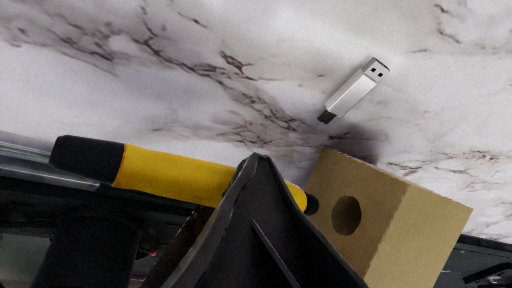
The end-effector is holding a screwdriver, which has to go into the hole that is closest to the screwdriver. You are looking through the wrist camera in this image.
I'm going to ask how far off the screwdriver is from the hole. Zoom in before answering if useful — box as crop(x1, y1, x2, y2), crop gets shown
crop(270, 140, 380, 250)
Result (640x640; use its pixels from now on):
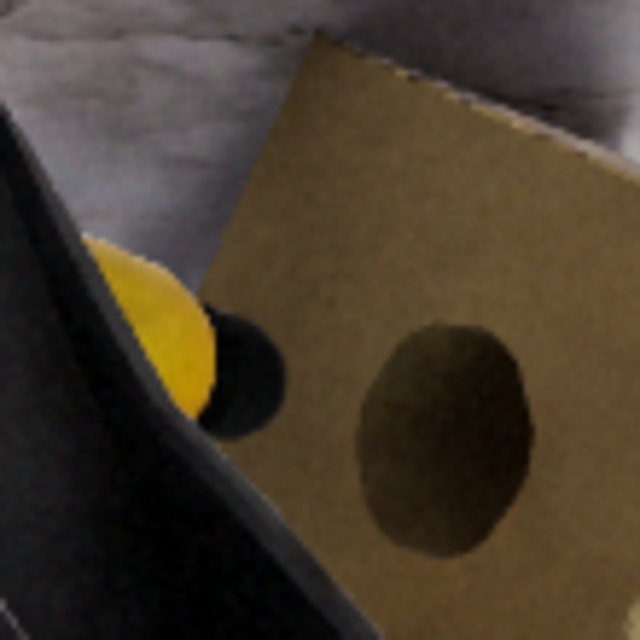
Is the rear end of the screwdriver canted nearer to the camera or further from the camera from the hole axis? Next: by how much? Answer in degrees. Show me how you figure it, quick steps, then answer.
If it were straight, the screwdriver would be seen about 52° from end-on
It's seen about 43° from end-on
Its rear end leans 52 - 43 = 9° nearer to the camera, so its leading end points further from the camera
Answer: Nearer, 9 degrees
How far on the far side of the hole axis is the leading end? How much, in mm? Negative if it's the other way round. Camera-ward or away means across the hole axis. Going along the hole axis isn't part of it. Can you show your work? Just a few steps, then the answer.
Leading end at (256, 383), hole at (439, 437)
Gap along the axis ≈ 16.4 mm
Pushed straight in, it lands at (384, 420)
Its miss has a component of 56.7 px further from the camera
Scale that way ≈ 7.37 px/mm
Offset = 56.7 / 7.37 = 7.7 mm
Answer: 7.7
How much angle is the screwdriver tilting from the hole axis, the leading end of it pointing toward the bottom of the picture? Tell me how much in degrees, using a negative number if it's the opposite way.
-3
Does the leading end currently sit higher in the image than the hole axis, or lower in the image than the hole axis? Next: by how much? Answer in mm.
Higher, 0.1 mm
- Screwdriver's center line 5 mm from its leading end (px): (220, 375)
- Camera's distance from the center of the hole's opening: 16.5 cm
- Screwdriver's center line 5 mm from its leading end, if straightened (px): (215, 371)
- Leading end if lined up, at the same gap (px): (307, 399)
